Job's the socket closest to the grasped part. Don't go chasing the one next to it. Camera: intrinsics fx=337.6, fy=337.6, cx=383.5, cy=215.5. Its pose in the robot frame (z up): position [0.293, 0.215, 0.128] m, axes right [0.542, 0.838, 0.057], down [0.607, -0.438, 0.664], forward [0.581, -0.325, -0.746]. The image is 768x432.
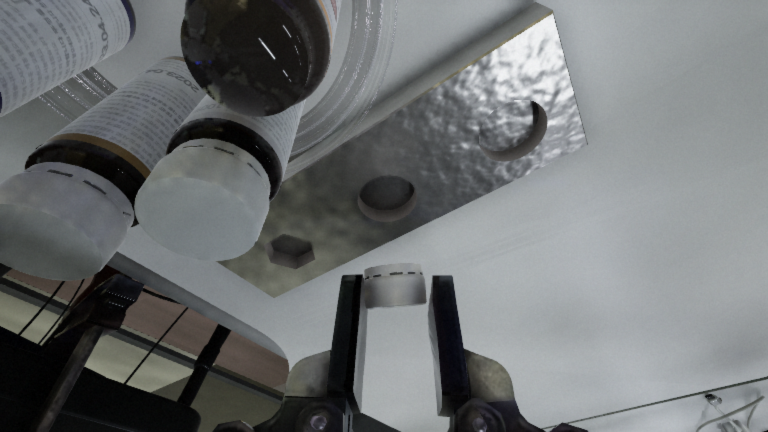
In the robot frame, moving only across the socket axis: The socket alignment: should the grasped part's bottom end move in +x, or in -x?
-x

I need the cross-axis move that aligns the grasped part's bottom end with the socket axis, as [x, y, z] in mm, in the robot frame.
[-1.6, 1.6, 0.0]

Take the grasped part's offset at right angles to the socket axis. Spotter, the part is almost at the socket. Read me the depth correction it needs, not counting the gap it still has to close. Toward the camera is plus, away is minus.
+2 mm

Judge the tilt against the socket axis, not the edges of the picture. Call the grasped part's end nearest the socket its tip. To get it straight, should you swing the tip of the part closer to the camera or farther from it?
farther

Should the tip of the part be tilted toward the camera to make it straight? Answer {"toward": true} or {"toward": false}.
{"toward": false}

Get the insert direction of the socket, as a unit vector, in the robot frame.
[0.00, 0.00, -1.00]
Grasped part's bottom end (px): (392,267)
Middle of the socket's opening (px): (387,200)
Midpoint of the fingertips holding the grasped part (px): (395,288)
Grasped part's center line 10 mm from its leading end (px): (395,296)
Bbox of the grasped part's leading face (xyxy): [364, 262, 421, 272]
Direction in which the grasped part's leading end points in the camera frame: [-0.09, -0.95, 0.29]
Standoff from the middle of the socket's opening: 36 mm
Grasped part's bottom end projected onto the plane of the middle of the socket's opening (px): (386,204)
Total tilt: 32 degrees
